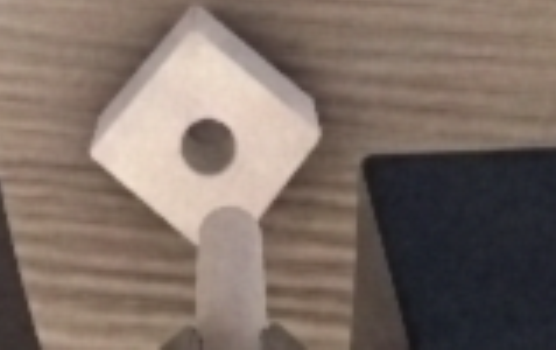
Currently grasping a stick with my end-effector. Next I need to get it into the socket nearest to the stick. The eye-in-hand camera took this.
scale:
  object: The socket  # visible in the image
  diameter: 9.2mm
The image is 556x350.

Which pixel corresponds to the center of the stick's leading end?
(229, 233)

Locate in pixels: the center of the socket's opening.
(208, 148)

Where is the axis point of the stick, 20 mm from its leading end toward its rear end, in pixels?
(231, 333)

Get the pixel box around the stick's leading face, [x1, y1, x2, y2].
[198, 204, 260, 263]

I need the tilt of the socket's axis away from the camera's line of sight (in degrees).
21°

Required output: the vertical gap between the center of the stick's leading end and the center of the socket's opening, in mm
33 mm

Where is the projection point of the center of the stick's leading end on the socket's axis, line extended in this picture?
(206, 239)

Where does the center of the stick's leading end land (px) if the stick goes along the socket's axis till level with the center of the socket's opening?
(227, 143)

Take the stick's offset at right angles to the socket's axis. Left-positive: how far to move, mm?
3 mm

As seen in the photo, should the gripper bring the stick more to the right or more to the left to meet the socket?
It should bring it more to the left.

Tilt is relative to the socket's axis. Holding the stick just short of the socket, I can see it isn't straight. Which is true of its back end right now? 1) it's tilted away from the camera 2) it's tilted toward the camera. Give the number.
1

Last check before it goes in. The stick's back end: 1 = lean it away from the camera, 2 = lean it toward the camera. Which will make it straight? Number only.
2
